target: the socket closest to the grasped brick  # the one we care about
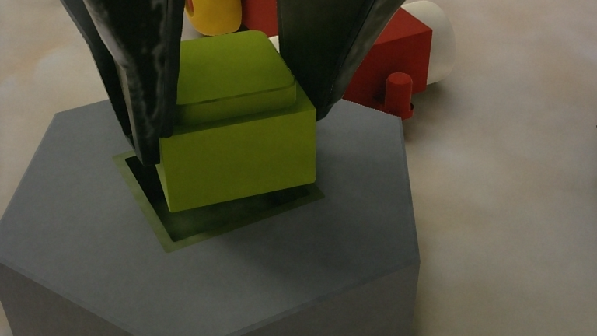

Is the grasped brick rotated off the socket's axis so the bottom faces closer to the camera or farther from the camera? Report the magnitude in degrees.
Closer, 1°

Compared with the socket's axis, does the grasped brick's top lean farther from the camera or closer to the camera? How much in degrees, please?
Farther, 1°

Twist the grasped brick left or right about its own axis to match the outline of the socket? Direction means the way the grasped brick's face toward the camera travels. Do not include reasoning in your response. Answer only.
Right

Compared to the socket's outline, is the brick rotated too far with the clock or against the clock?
with

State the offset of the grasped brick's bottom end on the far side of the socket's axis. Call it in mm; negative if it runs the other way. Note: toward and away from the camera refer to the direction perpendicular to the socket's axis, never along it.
1.2

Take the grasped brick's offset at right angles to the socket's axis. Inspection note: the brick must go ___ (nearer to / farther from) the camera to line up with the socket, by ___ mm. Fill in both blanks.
Nearer to, 1.2 mm

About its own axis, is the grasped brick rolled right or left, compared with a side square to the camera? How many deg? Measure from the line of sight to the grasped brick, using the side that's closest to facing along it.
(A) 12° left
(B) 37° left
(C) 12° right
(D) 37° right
C

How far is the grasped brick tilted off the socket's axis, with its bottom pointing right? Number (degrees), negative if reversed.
0

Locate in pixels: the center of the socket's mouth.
[214, 176]

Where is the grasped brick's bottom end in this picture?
[226, 156]

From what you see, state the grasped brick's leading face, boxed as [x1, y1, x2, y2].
[144, 108, 316, 214]

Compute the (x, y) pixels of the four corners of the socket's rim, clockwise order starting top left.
[124, 159], [248, 121], [311, 194], [173, 242]

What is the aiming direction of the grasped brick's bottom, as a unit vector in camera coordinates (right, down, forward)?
[0.00, 0.80, 0.60]

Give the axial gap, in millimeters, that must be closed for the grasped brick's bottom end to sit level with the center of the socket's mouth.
4.5 mm

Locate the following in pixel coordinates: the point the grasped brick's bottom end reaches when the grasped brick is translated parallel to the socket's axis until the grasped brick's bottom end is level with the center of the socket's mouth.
[227, 171]

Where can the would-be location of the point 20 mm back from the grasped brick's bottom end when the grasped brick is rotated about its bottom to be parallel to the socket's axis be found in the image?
[220, 80]
